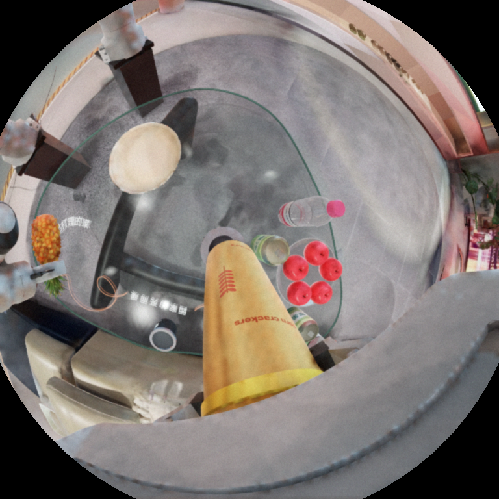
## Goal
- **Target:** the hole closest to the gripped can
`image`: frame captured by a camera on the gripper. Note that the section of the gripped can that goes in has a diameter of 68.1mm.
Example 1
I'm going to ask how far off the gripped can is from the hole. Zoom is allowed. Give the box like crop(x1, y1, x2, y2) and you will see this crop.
crop(90, 180, 370, 460)
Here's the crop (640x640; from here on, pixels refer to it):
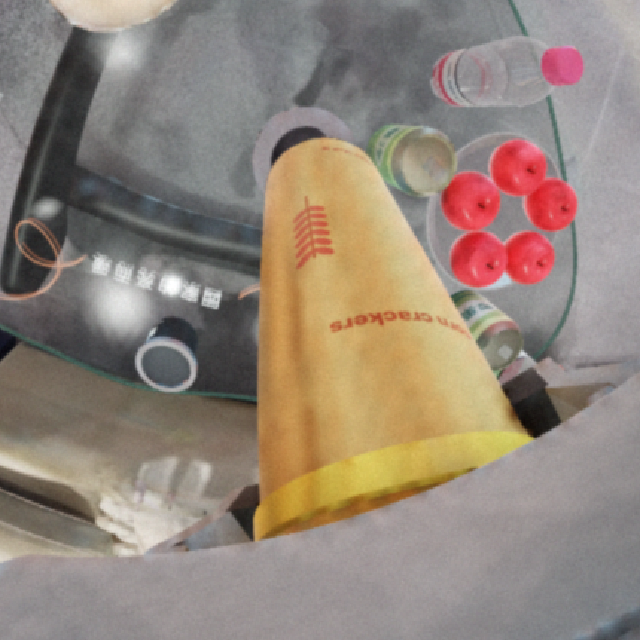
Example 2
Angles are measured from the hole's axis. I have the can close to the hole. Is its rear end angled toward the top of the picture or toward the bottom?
Bottom
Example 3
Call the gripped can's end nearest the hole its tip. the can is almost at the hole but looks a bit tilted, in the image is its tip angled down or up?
its tip is angled up.
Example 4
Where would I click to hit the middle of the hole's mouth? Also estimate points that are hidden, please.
(306, 161)
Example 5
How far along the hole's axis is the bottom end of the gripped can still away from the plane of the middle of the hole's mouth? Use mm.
Unclear when looking along the axis: about 146 to 191 mm. A look from the side would settle it.
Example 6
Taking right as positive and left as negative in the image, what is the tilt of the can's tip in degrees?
3°
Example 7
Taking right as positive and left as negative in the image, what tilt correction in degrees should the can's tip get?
-3°
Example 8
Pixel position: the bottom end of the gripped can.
(323, 191)
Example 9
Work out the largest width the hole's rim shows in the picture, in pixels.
71
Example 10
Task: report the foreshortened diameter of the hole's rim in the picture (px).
69
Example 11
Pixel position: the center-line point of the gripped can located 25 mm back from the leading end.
(327, 210)
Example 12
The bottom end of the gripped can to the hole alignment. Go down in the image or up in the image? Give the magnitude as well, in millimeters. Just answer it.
3.9 mm down
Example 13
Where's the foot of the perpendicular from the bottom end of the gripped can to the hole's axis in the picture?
(341, 196)
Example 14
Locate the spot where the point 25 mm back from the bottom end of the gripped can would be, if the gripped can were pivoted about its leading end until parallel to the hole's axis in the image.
(330, 199)
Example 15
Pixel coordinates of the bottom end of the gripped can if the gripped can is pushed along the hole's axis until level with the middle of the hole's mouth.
(295, 158)
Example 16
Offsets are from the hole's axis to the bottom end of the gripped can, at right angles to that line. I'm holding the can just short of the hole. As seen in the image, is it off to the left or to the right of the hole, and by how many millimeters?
To the left, 11.2 mm
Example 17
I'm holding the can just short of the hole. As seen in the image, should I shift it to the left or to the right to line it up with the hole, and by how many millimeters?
To the right, 11.2 mm
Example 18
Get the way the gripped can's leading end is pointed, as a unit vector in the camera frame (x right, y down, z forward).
[-0.18, -0.34, 0.92]
